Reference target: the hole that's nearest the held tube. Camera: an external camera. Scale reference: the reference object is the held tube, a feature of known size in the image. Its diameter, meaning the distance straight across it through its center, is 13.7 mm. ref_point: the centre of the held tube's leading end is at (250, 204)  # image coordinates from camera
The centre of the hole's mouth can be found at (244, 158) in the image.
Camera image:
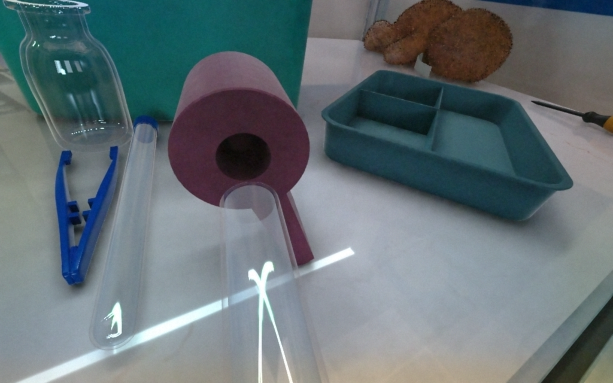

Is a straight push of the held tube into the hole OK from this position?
Yes. It's lined up and straight, so slide it straight in.
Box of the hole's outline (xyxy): [215, 133, 271, 180]
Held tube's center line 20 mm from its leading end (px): (260, 276)
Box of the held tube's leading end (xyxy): [219, 181, 278, 225]
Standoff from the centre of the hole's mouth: 22.6 mm
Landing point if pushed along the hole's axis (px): (242, 156)
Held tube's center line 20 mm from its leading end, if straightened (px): (260, 276)
